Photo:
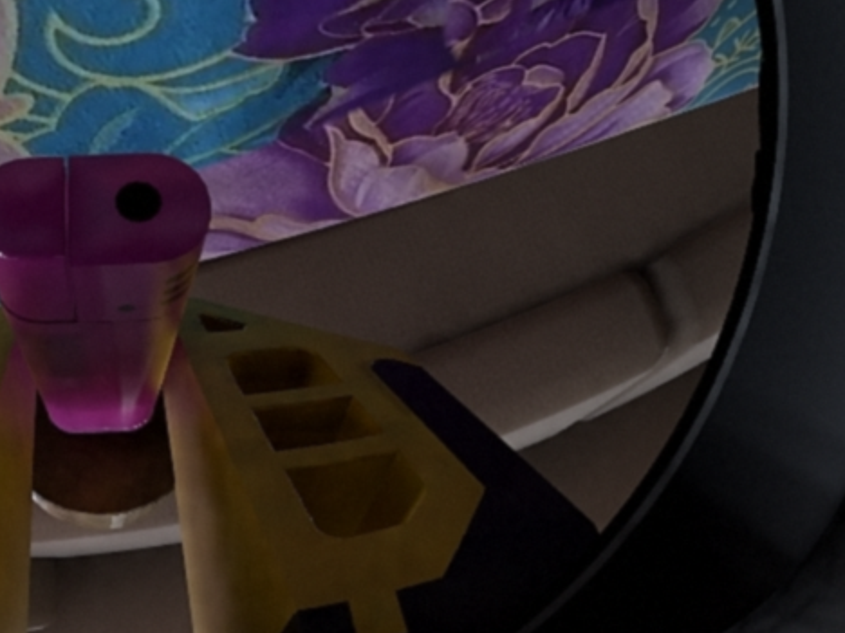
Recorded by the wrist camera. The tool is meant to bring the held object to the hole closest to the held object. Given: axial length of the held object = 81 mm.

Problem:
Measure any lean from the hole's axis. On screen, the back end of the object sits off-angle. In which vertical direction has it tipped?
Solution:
Down
